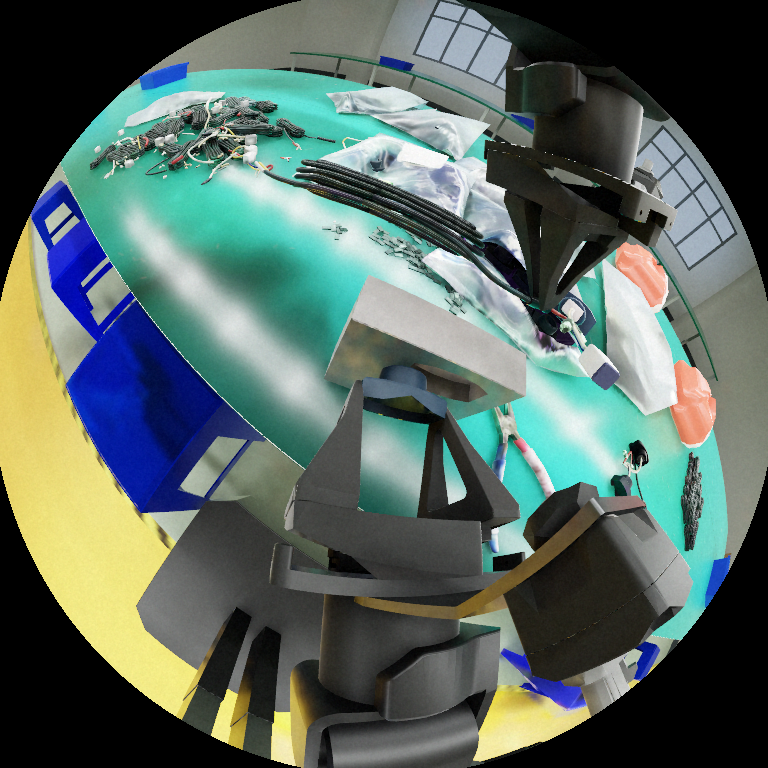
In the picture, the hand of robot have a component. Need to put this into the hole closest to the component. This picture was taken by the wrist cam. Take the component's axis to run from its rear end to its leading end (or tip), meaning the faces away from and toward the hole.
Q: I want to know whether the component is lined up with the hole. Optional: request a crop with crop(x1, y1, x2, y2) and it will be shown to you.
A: crop(180, 190, 510, 520)
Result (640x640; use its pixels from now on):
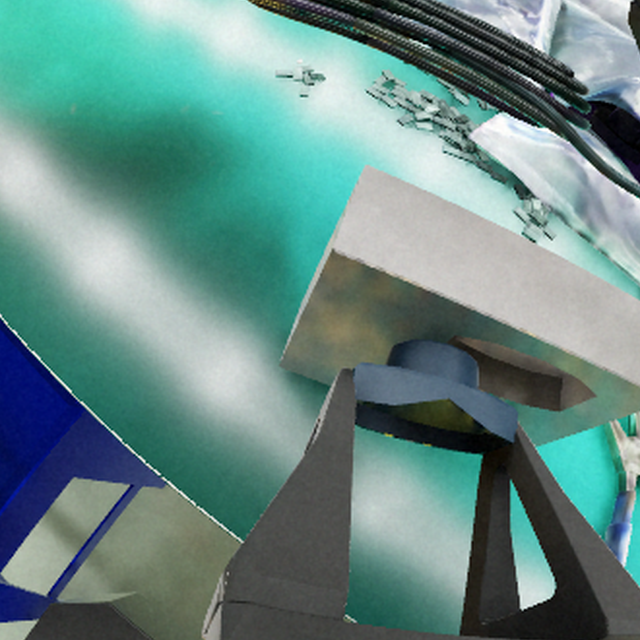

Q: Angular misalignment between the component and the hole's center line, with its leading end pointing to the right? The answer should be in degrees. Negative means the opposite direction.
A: -4

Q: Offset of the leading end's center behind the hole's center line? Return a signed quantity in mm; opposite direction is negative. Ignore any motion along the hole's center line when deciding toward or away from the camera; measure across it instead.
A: -13.7

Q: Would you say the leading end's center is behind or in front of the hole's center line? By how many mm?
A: 13.7 mm in front

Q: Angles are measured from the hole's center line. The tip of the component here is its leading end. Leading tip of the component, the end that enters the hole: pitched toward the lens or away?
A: Toward the lens

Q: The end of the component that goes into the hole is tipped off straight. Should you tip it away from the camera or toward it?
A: away
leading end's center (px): (434, 357)
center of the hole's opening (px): (513, 377)
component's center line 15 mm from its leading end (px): (427, 402)
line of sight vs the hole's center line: 65°
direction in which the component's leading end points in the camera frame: [0.16, -0.91, 0.37]
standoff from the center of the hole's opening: 4.6 mm
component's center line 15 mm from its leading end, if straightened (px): (424, 401)
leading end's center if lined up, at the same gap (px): (511, 390)
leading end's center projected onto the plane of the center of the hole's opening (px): (437, 343)
